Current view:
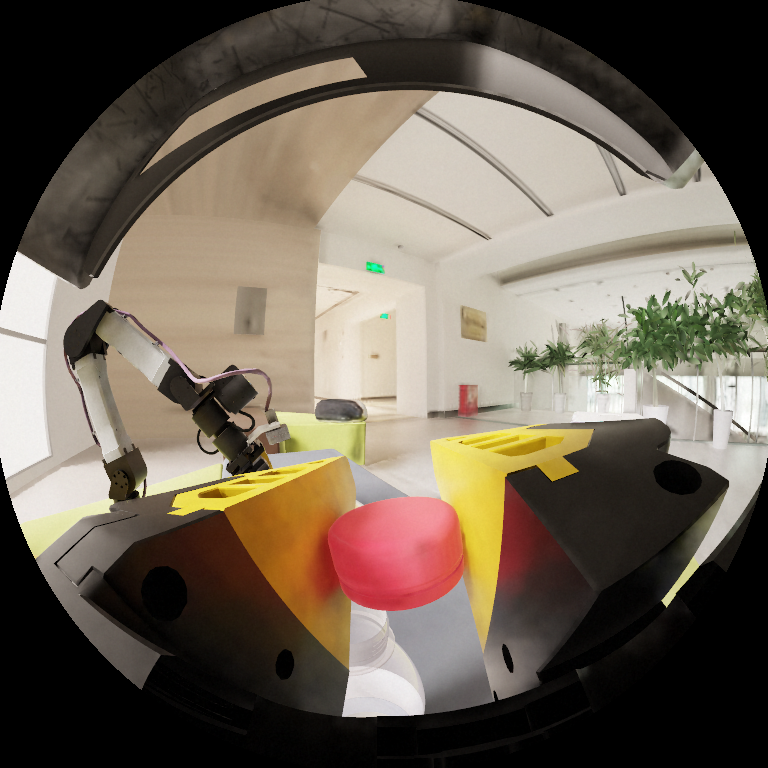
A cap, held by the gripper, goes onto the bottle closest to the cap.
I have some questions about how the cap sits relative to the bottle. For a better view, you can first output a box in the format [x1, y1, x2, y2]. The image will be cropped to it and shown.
[220, 410, 540, 730]
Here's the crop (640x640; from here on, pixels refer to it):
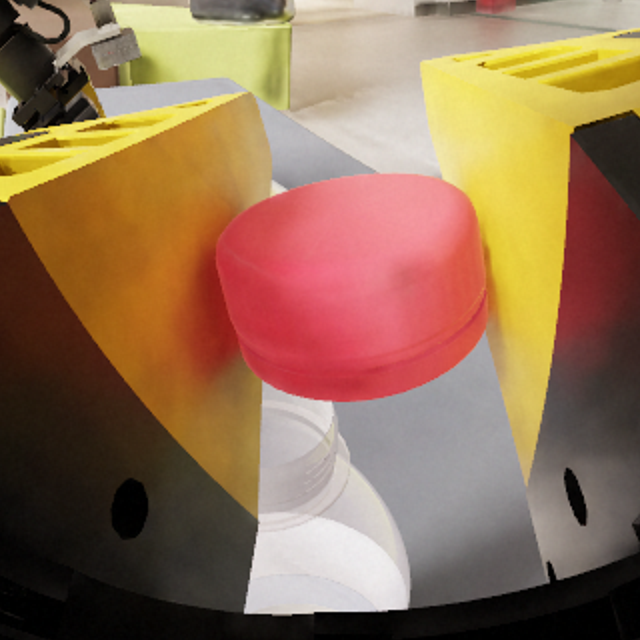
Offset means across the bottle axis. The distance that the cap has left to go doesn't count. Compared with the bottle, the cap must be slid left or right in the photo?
Left
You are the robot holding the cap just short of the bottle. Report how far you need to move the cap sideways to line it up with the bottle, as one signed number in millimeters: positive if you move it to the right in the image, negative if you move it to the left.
-17 mm
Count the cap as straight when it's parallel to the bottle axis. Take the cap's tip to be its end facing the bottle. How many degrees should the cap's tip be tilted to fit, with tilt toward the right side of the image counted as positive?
-9°
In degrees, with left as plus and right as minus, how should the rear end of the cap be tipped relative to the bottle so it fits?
-9°
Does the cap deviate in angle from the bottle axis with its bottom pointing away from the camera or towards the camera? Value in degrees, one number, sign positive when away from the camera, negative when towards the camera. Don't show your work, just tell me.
-8
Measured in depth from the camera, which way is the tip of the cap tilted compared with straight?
Toward the camera
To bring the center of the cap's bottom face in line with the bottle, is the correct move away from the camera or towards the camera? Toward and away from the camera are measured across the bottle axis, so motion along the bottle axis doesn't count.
Away
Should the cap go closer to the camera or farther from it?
Farther
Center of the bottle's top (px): x=252, y=419
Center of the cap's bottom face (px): x=363, y=325
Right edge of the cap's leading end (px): x=482, y=295
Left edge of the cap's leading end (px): x=242, y=343
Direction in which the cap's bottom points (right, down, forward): [0.17, 0.98, -0.10]
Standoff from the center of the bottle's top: 31 mm
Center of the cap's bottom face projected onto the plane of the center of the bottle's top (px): x=358, y=456
